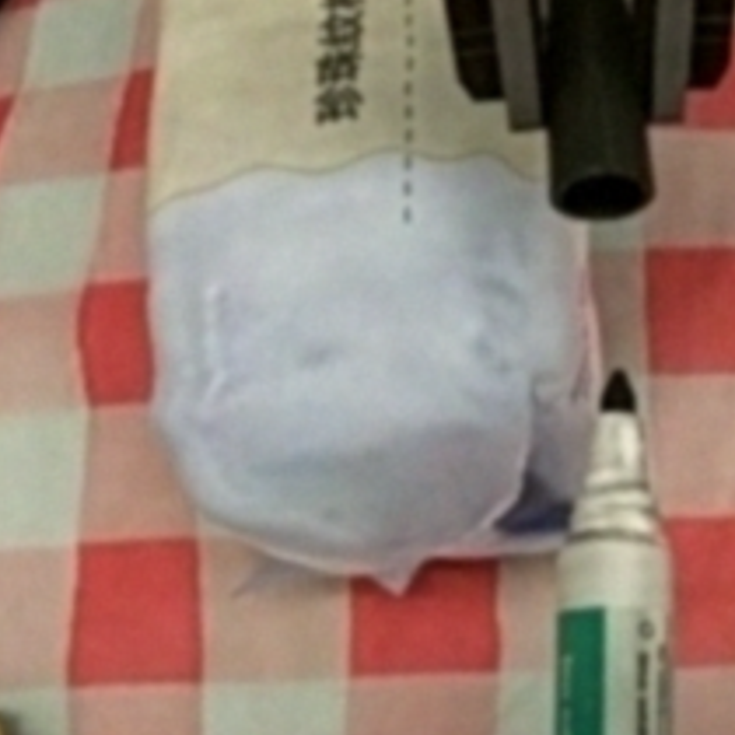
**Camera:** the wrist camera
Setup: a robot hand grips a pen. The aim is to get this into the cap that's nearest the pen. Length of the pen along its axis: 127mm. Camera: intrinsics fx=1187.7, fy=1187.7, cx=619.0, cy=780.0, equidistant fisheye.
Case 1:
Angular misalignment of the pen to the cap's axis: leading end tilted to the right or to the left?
Right

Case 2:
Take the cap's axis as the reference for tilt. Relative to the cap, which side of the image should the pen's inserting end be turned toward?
Left

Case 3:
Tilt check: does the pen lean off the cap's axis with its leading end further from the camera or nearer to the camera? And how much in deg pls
0.3° further

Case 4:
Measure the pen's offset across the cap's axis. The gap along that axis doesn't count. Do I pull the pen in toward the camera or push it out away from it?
Push it out away from the camera, 3.0 mm.

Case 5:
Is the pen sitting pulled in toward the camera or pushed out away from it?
Pulled in toward the camera, 3.0 mm.

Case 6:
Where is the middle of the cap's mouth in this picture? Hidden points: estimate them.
[602, 197]

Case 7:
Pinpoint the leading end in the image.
[618, 370]

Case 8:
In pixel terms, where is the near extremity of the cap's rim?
[600, 176]

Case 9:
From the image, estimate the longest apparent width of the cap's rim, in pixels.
85

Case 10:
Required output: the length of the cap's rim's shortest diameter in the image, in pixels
40

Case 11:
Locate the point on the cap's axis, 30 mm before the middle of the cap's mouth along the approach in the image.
[617, 376]

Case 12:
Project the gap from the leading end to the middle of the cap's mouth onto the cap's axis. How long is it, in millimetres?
30.3 mm

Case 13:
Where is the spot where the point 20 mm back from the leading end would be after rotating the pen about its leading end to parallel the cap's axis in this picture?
[629, 505]

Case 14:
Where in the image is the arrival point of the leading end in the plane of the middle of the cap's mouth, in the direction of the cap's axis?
[602, 187]
